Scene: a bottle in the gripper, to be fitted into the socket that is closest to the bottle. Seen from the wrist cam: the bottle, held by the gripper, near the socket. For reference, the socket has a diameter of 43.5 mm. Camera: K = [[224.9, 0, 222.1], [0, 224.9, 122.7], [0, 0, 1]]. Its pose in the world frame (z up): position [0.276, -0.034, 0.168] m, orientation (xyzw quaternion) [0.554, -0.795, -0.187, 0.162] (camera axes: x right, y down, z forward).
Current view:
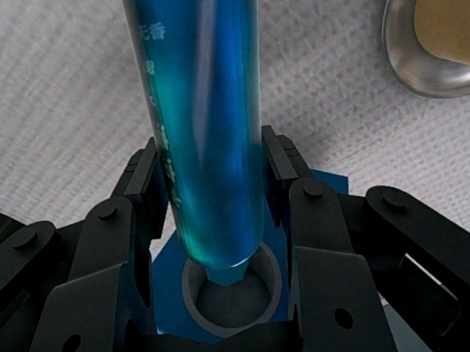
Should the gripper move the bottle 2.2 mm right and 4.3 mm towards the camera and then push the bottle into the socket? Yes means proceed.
No. Tilt the bottle's back end 5° towards the camera, pivoting on its leading end. Then make that move, and guide it straight in.
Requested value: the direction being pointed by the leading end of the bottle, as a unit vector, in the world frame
[-0.97, 0.25, 0.09]
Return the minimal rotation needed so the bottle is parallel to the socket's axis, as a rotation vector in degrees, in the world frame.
[-1, -5, -1]
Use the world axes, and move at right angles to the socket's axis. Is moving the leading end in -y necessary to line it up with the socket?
yes
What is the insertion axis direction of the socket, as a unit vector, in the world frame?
[-0.96, 0.27, 0.00]
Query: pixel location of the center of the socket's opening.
[231, 273]
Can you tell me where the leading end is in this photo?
[225, 262]
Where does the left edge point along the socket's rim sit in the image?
[188, 278]
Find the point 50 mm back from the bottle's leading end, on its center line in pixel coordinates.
[215, 185]
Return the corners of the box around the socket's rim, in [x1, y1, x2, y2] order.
[188, 234, 275, 328]
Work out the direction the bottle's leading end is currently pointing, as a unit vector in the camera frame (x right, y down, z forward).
[0.09, 0.91, 0.40]
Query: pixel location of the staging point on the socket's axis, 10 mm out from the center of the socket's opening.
[230, 262]
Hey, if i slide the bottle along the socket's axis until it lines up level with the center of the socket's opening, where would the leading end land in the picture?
[226, 265]
